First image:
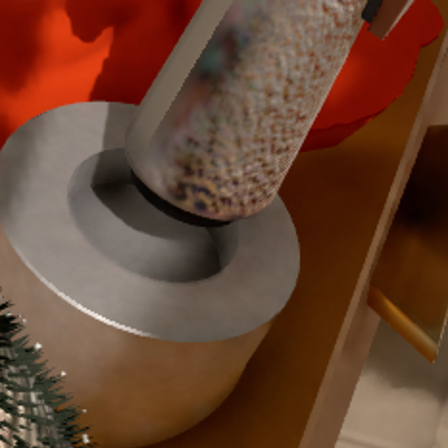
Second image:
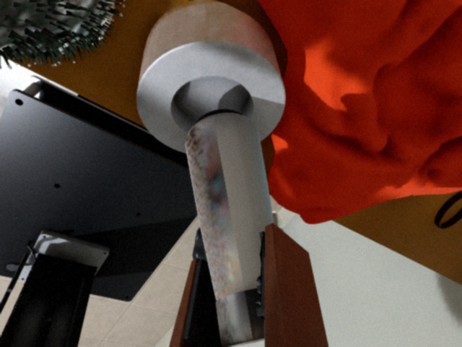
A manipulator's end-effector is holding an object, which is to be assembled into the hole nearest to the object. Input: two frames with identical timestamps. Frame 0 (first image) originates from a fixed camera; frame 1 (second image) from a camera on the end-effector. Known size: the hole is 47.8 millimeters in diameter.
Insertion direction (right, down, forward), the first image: [-0.46, 0.60, 0.65]
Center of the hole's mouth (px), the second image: (212, 110)
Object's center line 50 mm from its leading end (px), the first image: (267, 42)

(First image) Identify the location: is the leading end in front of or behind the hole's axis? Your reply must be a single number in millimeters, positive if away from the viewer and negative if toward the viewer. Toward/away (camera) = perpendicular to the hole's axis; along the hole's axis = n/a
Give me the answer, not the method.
8

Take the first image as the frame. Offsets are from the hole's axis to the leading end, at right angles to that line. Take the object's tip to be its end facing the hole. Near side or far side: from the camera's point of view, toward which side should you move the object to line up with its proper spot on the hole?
Near side

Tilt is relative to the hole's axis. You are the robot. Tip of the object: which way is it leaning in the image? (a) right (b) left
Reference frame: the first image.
b

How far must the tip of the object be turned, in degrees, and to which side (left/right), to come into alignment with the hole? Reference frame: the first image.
2 degrees, right
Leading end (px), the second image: (220, 127)
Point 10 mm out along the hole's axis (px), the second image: (213, 123)
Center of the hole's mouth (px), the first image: (156, 212)
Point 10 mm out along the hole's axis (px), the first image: (168, 188)
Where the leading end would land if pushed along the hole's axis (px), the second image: (219, 120)
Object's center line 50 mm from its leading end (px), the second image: (233, 204)
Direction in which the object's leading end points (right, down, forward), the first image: [-0.50, 0.67, 0.55]
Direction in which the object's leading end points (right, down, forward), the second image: [-0.16, -0.86, 0.49]
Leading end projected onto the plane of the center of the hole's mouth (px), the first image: (179, 203)
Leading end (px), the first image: (186, 188)
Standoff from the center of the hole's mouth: 6 mm

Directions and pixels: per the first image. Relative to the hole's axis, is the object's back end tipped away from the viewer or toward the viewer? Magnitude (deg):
Away, 7°

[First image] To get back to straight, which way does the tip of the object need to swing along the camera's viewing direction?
Away from the camera
